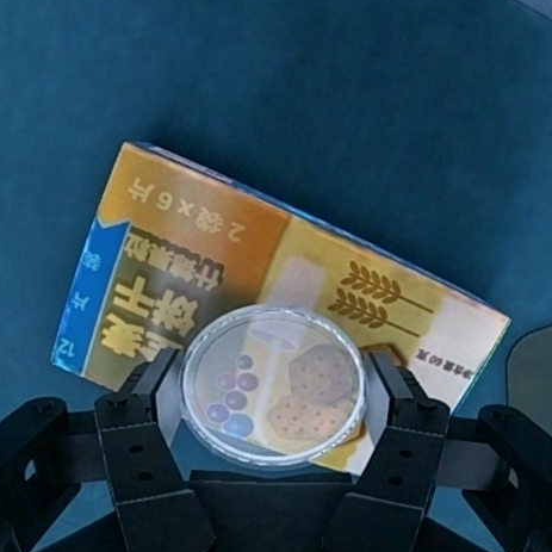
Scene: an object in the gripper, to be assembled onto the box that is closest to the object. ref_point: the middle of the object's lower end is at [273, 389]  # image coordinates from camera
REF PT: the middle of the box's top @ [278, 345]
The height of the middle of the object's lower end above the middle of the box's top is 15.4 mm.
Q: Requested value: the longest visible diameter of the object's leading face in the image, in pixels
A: 185 px

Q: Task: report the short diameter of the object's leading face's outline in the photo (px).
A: 156 px

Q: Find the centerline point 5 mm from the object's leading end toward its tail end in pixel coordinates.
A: [272, 398]

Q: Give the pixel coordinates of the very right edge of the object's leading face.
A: [365, 387]

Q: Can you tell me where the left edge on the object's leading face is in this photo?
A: [181, 389]

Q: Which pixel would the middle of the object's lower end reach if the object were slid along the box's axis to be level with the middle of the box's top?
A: [272, 367]

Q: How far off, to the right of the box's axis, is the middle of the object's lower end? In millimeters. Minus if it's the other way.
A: -2.0

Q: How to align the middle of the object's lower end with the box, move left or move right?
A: right

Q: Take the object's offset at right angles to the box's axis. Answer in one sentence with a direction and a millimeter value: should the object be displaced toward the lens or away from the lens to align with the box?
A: It should be displaced 8.7 mm toward the lens.

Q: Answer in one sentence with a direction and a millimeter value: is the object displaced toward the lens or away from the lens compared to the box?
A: It is displaced 8.7 mm away from the lens.
